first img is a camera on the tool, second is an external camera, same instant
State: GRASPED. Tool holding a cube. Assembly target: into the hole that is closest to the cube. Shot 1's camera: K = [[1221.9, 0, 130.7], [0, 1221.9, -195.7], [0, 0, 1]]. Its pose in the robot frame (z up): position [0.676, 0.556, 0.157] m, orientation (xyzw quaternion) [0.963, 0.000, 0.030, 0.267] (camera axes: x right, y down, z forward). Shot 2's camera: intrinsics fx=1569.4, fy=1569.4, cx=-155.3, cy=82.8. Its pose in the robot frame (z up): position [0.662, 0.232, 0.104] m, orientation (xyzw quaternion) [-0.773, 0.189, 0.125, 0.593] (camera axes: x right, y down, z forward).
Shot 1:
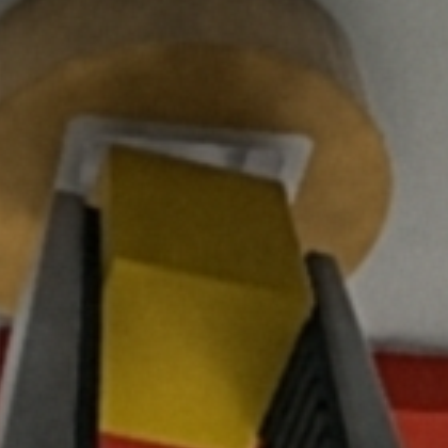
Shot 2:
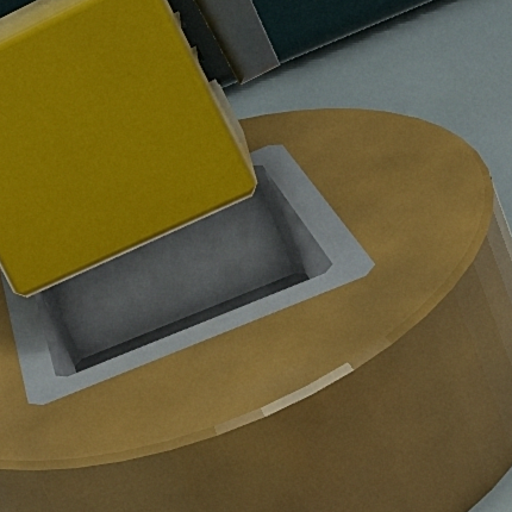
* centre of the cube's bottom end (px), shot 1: [170, 235]
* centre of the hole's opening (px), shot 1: [169, 214]
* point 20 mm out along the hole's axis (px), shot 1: [180, 322]
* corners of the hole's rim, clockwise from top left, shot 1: [89, 133], [288, 151], [240, 287], [56, 273]
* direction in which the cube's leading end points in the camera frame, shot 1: [-0.03, -0.33, 0.94]
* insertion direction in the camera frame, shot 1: [-0.06, -0.51, 0.86]
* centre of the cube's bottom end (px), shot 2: [138, 215]
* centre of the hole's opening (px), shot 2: [165, 263]
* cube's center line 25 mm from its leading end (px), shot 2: [41, 25]
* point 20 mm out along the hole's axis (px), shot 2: [101, 114]
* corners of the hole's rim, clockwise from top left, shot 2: [25, 258], [259, 161], [336, 268], [56, 380]
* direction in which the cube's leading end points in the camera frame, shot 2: [0.46, 0.88, 0.06]
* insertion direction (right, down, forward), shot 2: [0.42, 0.87, 0.27]
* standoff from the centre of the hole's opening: 6.0 mm
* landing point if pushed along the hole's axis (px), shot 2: [157, 258]
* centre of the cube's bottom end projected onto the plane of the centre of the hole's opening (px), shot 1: [167, 205]
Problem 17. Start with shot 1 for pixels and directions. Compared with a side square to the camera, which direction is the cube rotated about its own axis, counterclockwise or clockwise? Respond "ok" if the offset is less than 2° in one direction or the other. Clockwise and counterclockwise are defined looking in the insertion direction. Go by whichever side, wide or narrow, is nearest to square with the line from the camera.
clockwise
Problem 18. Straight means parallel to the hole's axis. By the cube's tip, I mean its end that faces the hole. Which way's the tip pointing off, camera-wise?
Away from the camera.
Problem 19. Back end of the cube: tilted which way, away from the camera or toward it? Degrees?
Toward the camera, 11.9°
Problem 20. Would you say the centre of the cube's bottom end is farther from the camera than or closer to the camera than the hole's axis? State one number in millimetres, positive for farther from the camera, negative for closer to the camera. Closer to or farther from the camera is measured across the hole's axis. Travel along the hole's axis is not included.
-2.2
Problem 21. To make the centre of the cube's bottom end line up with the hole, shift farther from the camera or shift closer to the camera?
farther
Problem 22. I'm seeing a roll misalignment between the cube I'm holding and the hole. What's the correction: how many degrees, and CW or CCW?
6.3° CCW
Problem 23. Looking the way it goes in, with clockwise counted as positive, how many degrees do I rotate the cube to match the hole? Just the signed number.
-6.3
